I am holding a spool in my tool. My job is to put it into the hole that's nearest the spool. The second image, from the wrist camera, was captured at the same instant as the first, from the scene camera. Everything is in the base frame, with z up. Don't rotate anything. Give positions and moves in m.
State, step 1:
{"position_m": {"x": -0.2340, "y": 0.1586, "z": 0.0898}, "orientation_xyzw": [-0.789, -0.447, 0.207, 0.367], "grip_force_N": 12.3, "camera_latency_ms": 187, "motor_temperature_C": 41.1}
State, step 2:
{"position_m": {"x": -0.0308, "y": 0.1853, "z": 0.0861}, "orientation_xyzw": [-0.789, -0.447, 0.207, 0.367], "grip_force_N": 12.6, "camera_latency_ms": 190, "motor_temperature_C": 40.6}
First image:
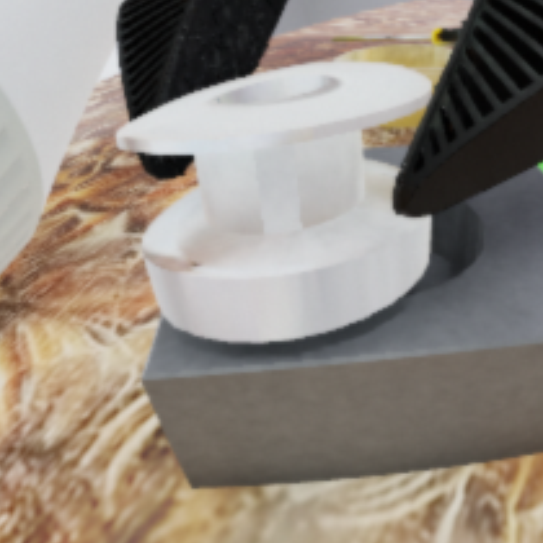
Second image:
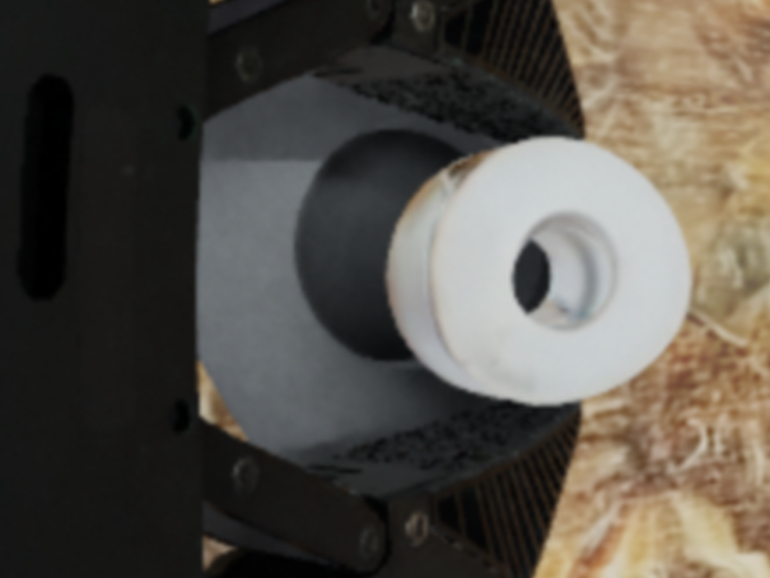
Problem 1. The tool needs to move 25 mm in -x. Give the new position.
{"x": -0.0558, "y": 0.1853, "z": 0.0861}
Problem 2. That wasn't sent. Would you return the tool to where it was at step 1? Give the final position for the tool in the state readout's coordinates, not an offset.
{"x": -0.2340, "y": 0.1586, "z": 0.0898}
